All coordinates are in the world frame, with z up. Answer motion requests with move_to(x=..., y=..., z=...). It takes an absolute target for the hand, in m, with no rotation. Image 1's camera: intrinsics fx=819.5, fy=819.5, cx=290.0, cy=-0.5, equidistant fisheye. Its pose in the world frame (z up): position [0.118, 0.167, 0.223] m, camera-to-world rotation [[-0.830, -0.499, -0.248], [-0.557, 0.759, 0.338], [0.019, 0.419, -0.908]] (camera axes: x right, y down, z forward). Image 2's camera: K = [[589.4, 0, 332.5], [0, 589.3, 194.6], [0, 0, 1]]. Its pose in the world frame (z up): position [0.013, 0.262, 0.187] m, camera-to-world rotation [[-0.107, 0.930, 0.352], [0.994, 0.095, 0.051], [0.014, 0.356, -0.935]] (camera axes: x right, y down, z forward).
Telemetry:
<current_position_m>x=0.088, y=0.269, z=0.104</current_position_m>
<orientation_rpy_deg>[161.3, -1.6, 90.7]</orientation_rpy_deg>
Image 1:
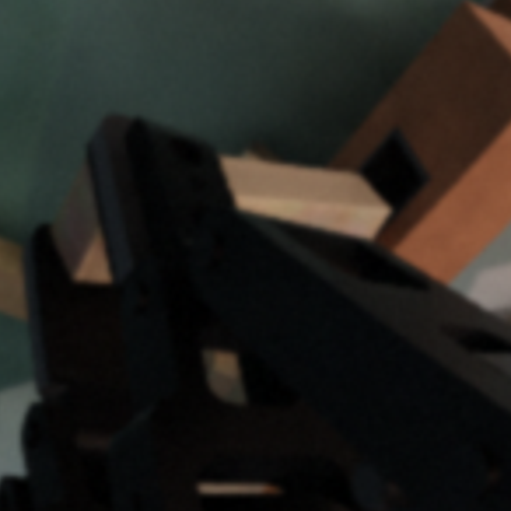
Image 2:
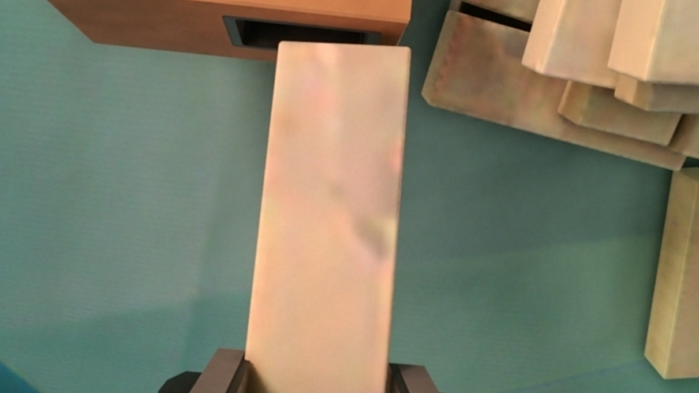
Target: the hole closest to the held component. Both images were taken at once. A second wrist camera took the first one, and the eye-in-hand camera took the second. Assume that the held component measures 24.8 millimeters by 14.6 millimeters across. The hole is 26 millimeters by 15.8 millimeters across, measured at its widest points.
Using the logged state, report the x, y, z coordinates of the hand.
x=0.088, y=0.269, z=0.104

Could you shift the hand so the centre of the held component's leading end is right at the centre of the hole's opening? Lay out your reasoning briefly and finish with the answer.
Now at x=0.088, y=0.269, z=0.104
Move by x=-0.002, y=-0.009, z=-0.006
x: 0.088 - 0.002 = 0.086
y: 0.269 - 0.009 = 0.260
z: 0.104 - 0.006 = 0.098
Answer: move_to(x=0.086, y=0.260, z=0.098)

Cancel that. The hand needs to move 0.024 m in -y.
move_to(x=0.088, y=0.245, z=0.104)
